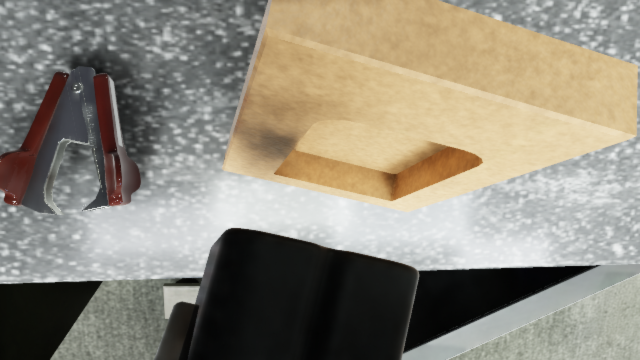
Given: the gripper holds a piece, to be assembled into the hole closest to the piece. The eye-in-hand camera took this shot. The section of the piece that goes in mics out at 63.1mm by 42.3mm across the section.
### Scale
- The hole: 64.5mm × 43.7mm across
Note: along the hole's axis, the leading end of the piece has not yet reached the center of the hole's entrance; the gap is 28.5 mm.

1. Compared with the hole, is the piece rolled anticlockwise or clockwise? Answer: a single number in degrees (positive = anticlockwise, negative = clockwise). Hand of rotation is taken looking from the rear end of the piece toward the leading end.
0
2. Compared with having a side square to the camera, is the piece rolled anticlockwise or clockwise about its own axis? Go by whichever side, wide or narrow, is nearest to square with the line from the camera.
Clockwise
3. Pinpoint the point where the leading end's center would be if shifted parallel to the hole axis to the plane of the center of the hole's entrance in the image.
(319, 146)
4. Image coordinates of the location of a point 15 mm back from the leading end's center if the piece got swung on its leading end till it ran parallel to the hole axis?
(289, 313)
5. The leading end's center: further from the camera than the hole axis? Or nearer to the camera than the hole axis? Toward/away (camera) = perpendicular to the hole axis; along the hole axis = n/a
Nearer
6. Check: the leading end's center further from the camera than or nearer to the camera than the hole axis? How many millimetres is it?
12.7 mm nearer
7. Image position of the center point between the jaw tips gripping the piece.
(275, 351)
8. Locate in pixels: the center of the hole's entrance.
(365, 167)
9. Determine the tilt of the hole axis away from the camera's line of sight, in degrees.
74
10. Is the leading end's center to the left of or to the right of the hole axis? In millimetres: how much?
13.4 mm left
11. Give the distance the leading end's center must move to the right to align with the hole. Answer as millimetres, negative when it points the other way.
13.4
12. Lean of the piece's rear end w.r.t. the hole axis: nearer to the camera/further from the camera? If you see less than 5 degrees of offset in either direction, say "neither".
neither
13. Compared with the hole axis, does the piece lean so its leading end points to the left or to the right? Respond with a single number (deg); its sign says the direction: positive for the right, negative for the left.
1
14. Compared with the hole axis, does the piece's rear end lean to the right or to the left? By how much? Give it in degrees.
1 degree left
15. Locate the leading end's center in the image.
(300, 252)
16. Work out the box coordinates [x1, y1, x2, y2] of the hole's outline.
[273, 112, 496, 201]
